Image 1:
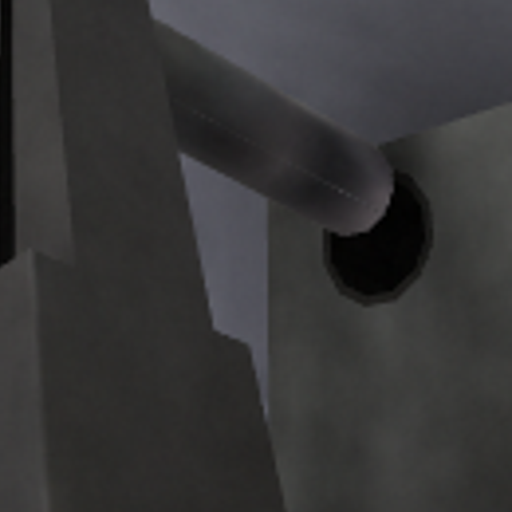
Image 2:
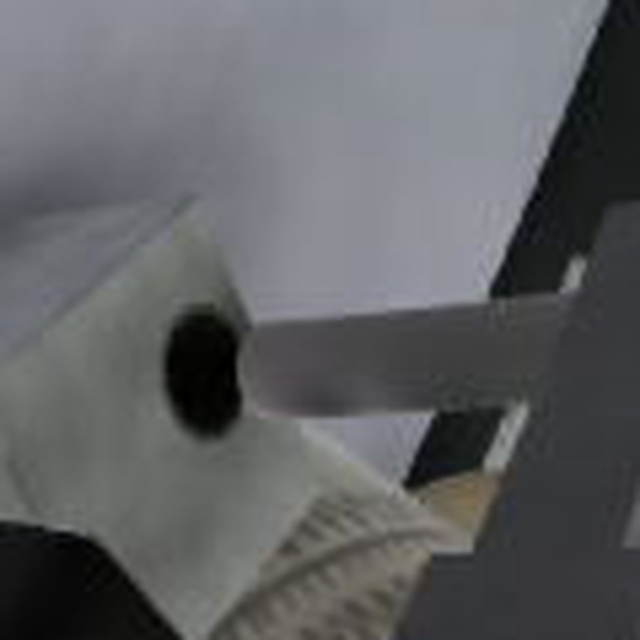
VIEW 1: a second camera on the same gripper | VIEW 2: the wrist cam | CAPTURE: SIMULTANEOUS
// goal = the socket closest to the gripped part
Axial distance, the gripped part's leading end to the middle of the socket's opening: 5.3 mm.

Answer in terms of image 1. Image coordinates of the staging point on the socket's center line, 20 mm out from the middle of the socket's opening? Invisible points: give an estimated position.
(257, 176)
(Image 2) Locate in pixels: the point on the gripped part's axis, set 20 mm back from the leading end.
(407, 361)
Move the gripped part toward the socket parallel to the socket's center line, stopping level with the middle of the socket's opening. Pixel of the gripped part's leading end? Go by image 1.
(387, 206)
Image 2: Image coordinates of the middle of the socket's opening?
(206, 373)
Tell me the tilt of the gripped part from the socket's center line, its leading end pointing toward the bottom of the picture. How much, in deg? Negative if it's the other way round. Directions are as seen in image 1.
1
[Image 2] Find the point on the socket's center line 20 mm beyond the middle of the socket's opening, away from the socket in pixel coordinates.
(347, 362)
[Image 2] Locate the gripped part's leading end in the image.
(261, 371)
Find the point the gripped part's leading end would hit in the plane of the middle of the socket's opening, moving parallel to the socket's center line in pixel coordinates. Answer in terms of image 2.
(226, 374)
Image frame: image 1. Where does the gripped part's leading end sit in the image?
(357, 190)
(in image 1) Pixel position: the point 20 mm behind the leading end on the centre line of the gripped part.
(240, 126)
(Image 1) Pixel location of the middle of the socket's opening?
(375, 234)
